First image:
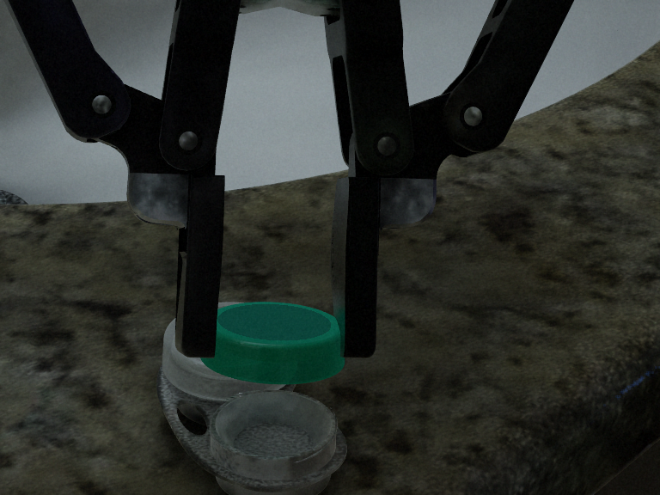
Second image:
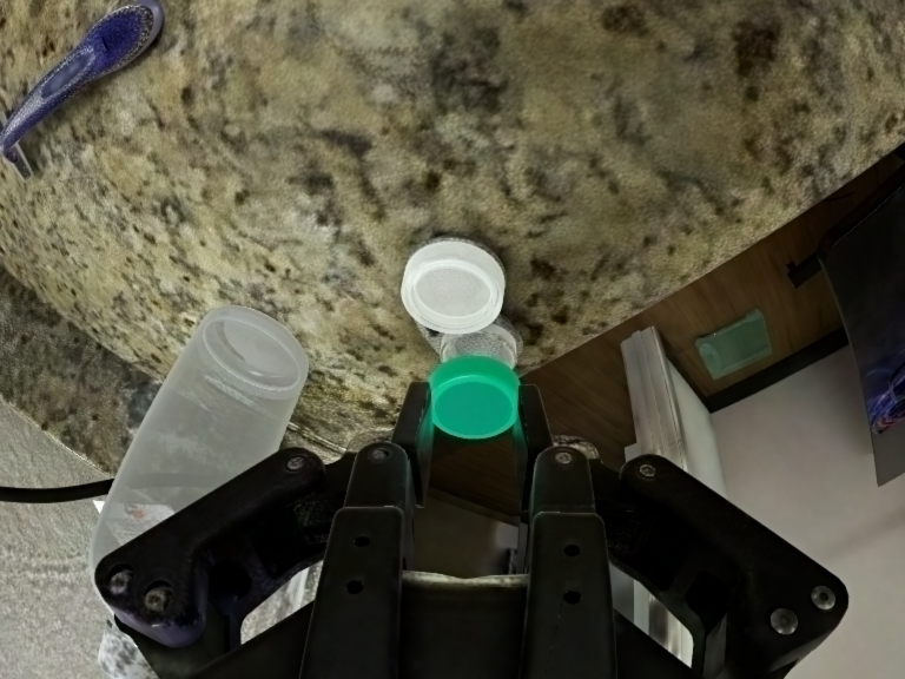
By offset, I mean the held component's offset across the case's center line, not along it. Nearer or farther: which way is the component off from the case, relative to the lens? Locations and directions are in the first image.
Farther
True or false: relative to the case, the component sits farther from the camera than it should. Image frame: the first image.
True
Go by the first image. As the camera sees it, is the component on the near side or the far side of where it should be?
the far side
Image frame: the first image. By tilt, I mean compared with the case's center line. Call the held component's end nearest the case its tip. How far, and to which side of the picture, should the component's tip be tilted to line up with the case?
3° to the right
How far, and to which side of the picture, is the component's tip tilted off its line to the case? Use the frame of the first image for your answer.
3° to the left
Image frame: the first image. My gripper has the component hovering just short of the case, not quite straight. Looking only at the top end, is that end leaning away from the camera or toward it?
Away from the camera.
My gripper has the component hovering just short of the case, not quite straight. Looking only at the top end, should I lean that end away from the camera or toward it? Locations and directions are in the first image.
Toward the camera.
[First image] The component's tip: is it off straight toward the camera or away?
Toward, by 12°.
